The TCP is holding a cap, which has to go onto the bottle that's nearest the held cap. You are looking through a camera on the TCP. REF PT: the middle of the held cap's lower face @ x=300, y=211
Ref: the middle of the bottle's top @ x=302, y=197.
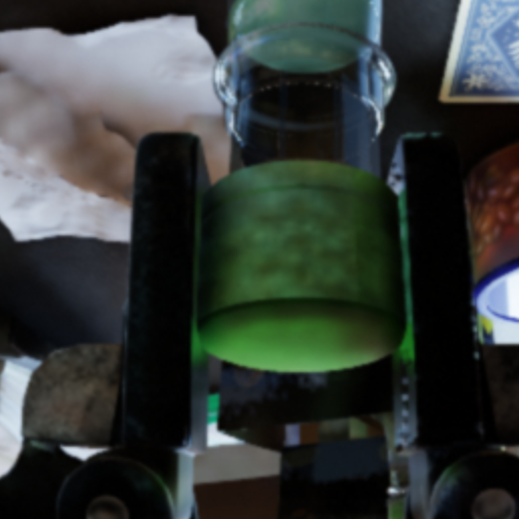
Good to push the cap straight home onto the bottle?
Yes. It's lined up and straight, so slide it straight on.
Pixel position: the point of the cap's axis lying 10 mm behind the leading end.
x=300, y=282
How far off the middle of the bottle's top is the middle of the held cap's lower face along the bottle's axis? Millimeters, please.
2 mm
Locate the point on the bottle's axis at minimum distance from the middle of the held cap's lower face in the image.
x=301, y=212
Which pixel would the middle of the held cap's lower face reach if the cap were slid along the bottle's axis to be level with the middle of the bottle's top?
x=300, y=196
